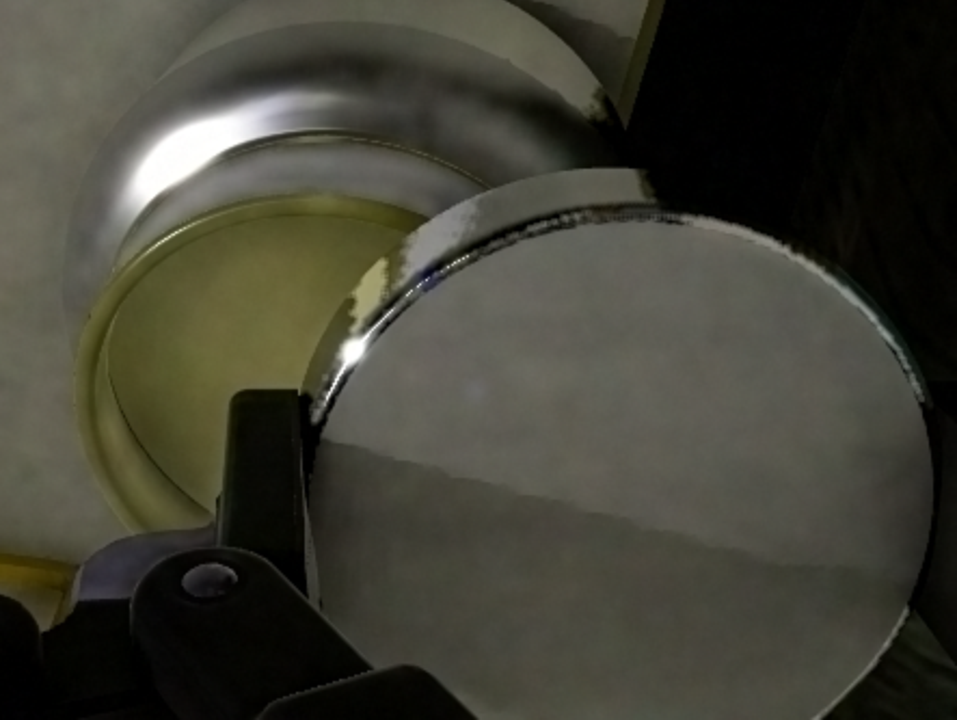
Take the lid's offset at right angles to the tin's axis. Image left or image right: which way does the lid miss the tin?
Image right
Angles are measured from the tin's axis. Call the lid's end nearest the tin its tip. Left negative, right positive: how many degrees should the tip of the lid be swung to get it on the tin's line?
8°
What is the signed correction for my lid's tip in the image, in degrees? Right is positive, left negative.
8°
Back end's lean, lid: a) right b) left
a
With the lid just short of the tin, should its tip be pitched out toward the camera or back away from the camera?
Out toward the camera
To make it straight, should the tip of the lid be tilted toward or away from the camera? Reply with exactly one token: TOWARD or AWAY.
TOWARD
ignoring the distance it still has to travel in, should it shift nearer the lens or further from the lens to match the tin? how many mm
further from the lens, 8.4 mm
